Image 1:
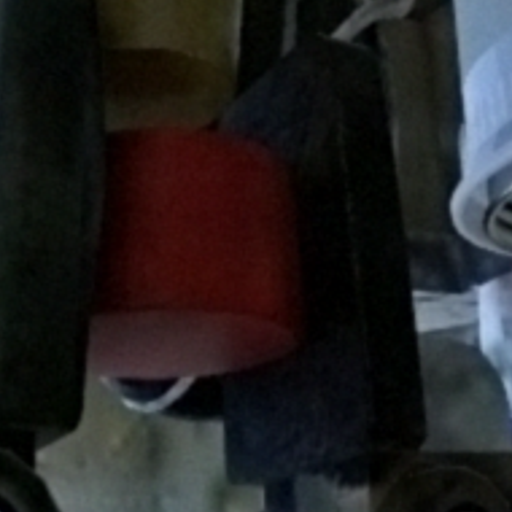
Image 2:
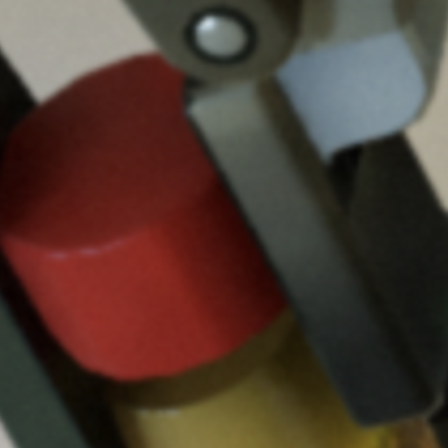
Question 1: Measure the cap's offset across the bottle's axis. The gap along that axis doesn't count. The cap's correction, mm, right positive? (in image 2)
-2 mm

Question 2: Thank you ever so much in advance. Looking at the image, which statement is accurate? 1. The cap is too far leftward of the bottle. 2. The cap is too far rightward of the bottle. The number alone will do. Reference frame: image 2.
2

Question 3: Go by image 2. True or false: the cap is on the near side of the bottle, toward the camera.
True

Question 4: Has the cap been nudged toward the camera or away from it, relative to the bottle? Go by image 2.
Toward it
